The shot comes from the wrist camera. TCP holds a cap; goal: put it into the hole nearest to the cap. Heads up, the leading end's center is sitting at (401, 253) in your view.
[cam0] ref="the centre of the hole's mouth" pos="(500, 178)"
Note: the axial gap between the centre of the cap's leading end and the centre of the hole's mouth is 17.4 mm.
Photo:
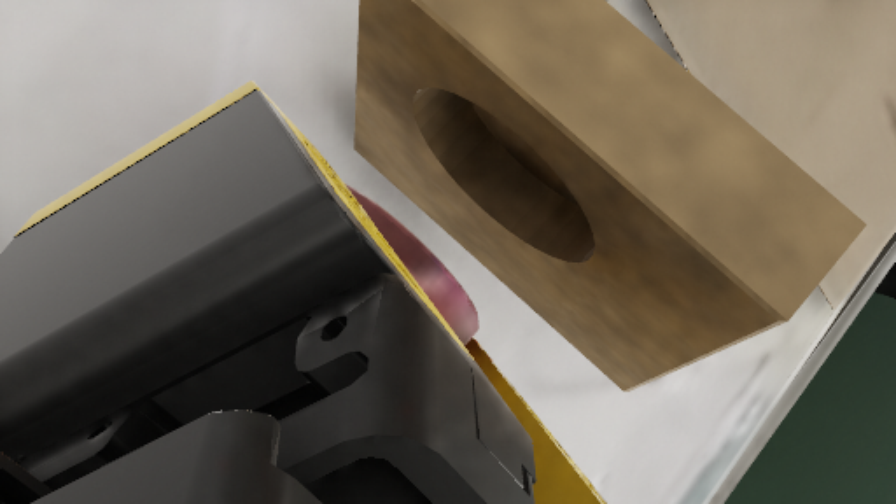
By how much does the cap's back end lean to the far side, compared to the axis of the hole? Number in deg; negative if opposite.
1
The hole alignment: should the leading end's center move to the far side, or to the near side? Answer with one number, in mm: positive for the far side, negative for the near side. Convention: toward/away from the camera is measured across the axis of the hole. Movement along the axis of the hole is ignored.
-5
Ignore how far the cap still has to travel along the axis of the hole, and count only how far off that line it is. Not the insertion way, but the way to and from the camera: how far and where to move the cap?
5 mm closer to the camera
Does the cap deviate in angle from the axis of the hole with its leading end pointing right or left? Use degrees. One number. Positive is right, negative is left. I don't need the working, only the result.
-1
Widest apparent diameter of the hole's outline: 239 px
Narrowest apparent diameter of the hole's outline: 79 px
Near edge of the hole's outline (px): (531, 147)
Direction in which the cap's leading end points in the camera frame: [0.66, -0.71, 0.23]
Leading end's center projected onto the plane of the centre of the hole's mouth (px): (478, 172)
